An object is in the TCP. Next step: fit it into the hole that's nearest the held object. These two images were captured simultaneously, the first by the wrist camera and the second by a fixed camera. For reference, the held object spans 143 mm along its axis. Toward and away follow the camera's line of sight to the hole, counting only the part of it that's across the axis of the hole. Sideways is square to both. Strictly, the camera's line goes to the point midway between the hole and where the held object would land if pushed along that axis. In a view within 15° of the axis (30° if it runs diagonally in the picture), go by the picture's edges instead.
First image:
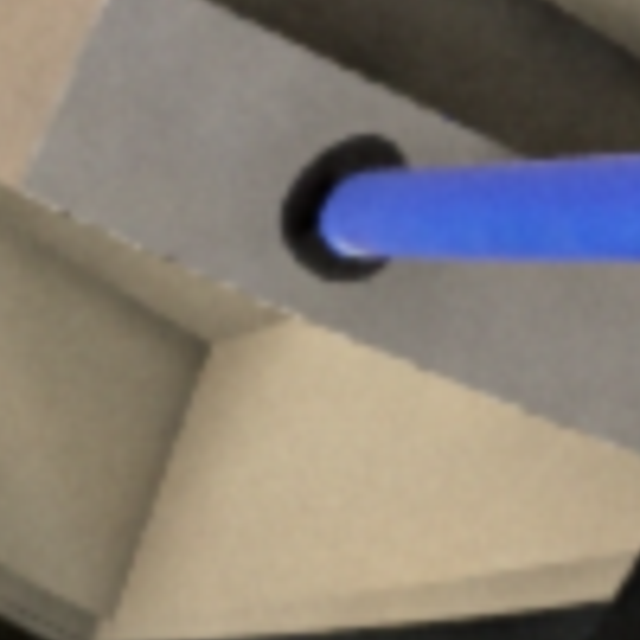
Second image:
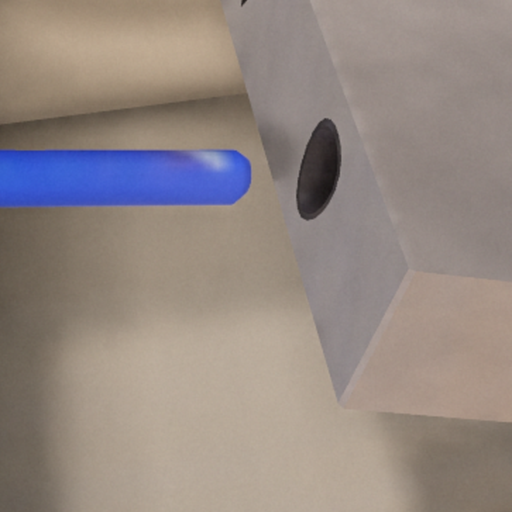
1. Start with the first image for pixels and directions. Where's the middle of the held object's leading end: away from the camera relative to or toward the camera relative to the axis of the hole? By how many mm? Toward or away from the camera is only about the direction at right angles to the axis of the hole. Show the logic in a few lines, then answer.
The first image: leading end at [348, 214], hole at [349, 205]
The second image: leading end at [249, 178], hole at [317, 173]
Let g be the gap along the axis, d the offset away from the first image's camera, and s the offset downward in the first image
s ≈ 0.8 mm
In the first image it looks 0.1 mm out along the axis: 0.38 g + 0.92 d = 0.1
In the second image it looks 8.1 mm out along the axis: 0.93 g + 0.31 d - 0.21 s = 8.1
Solving: g = 10.3 mm, d = -4.1 mm
=> 4.1 mm toward
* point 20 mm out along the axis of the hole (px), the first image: [437, 235]
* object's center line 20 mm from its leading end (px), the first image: [444, 212]
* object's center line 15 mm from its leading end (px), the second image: [127, 178]
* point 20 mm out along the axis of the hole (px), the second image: [165, 154]
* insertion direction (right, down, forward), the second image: [0.95, 0.11, 0.28]
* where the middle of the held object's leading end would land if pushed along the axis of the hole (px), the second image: [327, 188]
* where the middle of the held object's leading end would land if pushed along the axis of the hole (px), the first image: [307, 199]

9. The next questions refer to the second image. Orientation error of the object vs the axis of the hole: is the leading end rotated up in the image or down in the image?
up

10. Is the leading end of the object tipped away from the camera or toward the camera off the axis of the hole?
toward

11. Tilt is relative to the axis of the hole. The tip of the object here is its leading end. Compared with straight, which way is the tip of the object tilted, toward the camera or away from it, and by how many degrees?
Toward the camera, 3°
